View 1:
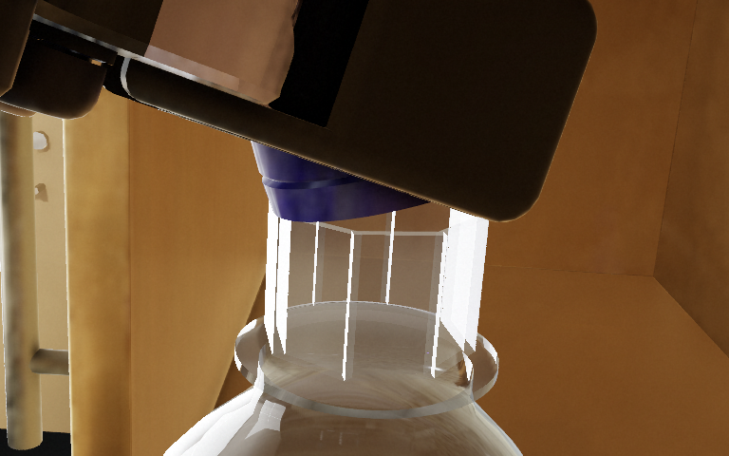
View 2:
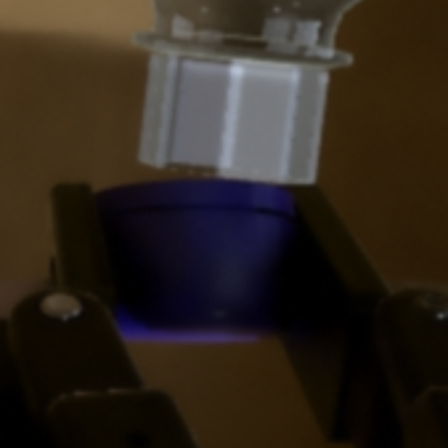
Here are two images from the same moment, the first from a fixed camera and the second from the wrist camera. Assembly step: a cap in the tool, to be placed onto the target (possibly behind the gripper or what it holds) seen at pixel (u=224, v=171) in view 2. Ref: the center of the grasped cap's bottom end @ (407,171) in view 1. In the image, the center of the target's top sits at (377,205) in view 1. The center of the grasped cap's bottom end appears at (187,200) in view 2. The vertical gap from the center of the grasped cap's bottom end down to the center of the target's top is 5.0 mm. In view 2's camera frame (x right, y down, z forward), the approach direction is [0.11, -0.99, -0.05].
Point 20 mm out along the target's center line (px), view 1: (390,28)
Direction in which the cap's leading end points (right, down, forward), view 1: [0.25, 0.93, 0.26]
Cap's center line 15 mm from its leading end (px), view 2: (190,301)
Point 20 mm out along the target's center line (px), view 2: (207,305)
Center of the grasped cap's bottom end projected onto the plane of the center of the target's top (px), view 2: (191,167)
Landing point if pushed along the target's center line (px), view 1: (403,216)
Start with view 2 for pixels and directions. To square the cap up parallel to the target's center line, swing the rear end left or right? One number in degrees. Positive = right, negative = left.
-9
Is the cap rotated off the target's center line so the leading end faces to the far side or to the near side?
Far side
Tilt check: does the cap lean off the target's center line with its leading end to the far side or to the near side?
Far side
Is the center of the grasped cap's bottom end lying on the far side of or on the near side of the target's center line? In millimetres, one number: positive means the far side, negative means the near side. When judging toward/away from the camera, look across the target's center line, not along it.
0.5
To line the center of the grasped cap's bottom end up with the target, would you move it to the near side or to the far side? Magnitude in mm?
0.5 mm to the near side
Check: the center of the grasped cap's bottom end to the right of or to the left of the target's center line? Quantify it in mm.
4.9 mm left
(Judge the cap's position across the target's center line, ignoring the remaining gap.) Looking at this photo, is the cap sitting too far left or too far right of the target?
It's sitting too far left.
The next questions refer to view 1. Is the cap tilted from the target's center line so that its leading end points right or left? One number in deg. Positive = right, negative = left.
18
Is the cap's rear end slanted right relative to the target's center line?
No
